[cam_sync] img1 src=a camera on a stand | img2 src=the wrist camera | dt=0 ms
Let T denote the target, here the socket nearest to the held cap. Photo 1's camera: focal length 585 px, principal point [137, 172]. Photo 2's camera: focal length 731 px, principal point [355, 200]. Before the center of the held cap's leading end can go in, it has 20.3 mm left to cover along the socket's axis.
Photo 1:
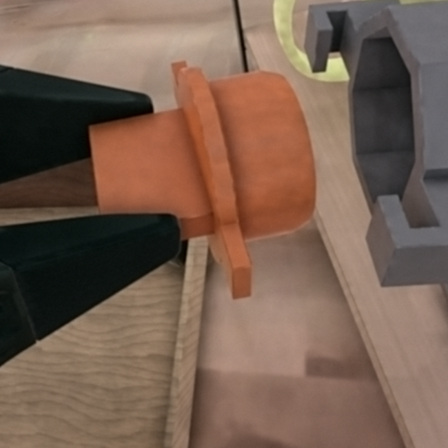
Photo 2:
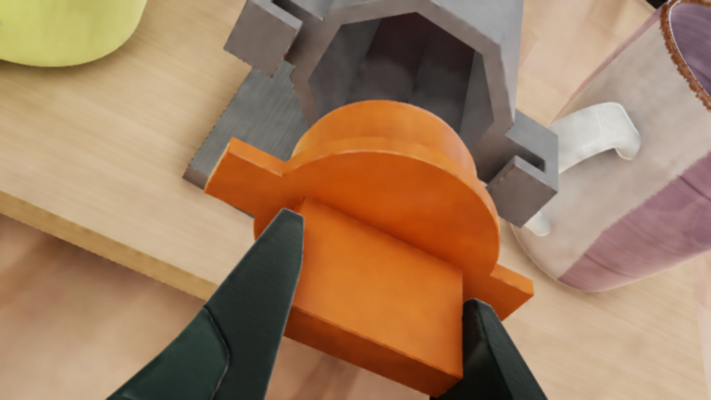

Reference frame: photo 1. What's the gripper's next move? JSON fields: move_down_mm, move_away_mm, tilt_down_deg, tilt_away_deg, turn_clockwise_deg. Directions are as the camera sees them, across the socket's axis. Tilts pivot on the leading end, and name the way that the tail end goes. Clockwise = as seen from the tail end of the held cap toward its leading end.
{"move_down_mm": -4.6, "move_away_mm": -1.3, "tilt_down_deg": -7, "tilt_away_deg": 5, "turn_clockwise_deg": 0}
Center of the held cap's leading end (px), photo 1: [289, 148]
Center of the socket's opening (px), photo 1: [379, 121]
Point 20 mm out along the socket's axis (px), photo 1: [290, 128]
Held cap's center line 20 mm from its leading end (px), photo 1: [206, 165]
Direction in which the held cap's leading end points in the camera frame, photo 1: [0.98, -0.19, 0.00]
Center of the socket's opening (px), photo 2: [399, 100]
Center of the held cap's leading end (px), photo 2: [383, 169]
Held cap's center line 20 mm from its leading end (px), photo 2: [375, 238]
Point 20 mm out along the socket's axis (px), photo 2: [383, 149]
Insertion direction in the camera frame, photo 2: [0.21, -0.60, 0.77]
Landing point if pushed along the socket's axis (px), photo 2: [399, 119]
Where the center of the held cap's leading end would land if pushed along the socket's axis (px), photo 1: [378, 141]

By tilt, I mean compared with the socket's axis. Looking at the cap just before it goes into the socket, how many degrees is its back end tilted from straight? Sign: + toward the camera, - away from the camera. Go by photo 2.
-3.5°

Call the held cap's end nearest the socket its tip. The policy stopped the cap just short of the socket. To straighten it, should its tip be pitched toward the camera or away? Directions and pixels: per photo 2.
Its tip should be pitched away from the camera.
